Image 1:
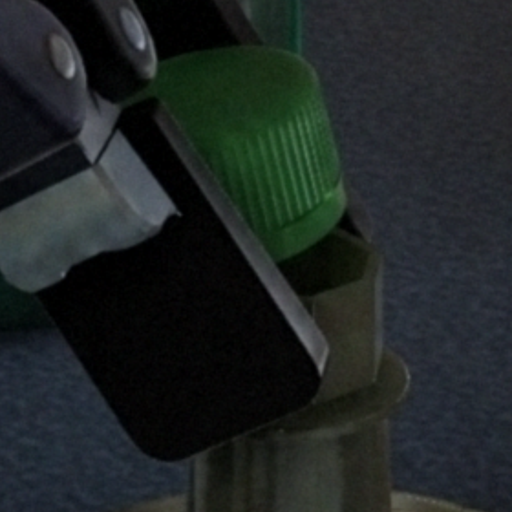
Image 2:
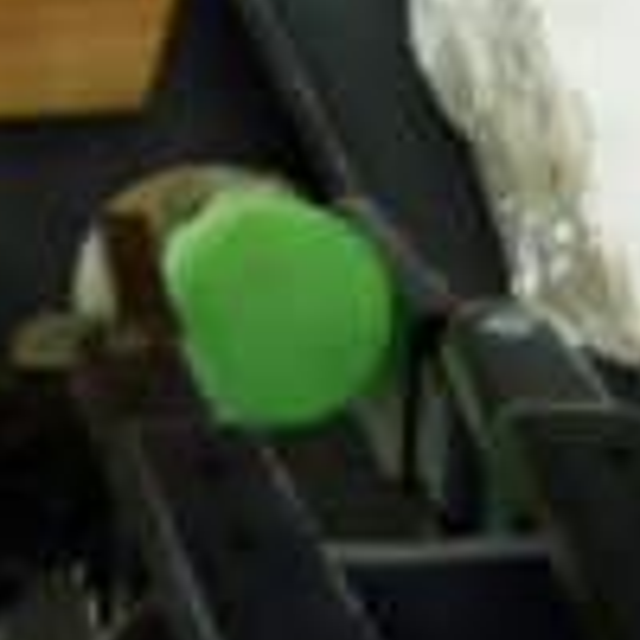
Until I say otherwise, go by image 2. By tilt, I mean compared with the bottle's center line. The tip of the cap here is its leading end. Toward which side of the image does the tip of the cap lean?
Left

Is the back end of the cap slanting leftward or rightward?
It slants rightward.

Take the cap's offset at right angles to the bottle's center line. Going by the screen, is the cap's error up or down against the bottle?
The error is down on the screen.

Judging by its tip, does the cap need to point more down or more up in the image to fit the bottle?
down

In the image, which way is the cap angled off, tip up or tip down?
Tip up
